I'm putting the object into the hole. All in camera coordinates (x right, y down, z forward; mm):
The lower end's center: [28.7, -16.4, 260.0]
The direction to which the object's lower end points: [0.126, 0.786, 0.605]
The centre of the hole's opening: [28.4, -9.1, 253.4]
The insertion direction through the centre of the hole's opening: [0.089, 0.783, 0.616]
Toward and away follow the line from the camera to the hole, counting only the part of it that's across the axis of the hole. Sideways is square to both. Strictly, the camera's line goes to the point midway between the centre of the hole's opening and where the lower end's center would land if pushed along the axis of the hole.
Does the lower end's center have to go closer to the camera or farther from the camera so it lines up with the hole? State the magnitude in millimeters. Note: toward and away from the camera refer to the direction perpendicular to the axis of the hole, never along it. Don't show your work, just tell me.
9.8 mm closer

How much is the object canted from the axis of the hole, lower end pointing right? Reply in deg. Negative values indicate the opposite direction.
2.2

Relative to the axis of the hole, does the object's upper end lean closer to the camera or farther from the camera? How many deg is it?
0.4° farther

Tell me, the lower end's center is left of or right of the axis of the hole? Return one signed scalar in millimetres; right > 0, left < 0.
-0.2
